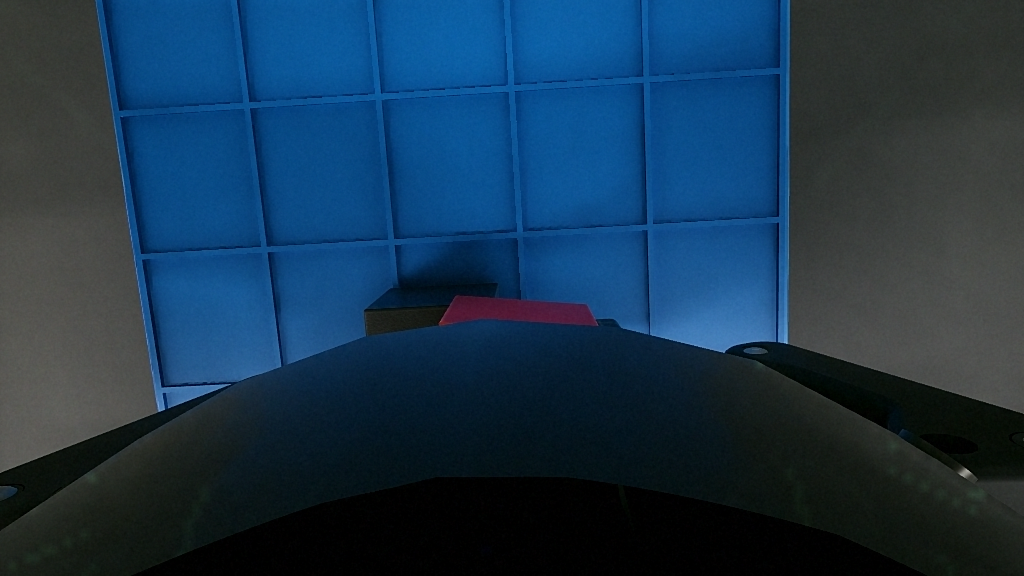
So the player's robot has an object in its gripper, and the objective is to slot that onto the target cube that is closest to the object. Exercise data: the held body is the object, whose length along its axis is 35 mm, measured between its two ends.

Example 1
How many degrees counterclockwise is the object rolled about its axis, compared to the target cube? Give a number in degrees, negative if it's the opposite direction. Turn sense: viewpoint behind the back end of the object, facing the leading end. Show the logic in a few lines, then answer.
Across its leading end, its midline runs from (451, 359) to (582, 368)
Matched to the target cube, that would run from (451, 367) to (582, 360)
So it's rolled about 7° clockwise
Answer: -7
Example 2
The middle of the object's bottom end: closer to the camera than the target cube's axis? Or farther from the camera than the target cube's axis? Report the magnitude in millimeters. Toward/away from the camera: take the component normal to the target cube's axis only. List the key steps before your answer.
Leading end at (517, 363), target cube at (432, 369)
Gap along the axis ≈ 2.6 mm
Pushed straight on, it lands at (517, 361)
Its miss has a component of 30.0 px closer to the camera
Scale that way ≈ 3.56 px/mm
Offset = 30.0 / 3.56 = 8.4 mm
Answer: Closer, 8.4 mm
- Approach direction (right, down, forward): [0.02, -0.17, 0.99]
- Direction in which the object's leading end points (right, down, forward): [0.02, -0.15, 0.99]
